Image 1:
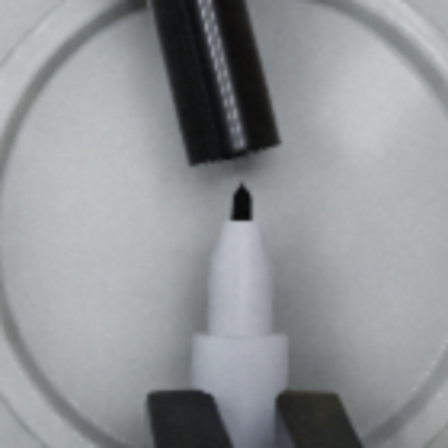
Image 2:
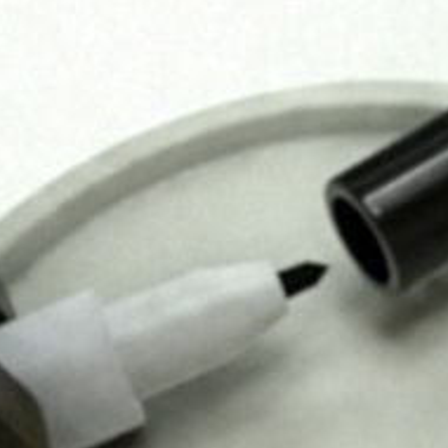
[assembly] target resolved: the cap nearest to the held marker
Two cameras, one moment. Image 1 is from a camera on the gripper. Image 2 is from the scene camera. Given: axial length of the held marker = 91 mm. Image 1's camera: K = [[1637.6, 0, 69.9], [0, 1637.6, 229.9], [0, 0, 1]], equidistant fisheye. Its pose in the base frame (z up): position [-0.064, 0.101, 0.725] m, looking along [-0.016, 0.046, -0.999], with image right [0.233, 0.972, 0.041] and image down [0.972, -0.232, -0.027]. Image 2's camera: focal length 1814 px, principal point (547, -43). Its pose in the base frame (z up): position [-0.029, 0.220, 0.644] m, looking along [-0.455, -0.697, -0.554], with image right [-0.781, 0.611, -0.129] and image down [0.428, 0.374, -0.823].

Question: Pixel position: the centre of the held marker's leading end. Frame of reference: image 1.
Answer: (242, 182)
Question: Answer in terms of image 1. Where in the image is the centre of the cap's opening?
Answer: (235, 156)
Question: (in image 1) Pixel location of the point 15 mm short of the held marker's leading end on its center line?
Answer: (239, 325)
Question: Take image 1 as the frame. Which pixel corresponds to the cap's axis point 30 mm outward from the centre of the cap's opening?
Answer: (300, 434)
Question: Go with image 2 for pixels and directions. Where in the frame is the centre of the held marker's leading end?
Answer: (331, 264)
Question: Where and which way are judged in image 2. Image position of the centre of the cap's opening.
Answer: (361, 240)
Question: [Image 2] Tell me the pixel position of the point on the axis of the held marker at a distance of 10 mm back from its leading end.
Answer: (200, 320)
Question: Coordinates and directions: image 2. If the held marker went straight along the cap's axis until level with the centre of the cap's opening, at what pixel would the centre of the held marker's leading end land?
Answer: (363, 245)
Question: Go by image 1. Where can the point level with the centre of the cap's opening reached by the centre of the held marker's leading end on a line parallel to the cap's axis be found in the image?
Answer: (236, 156)
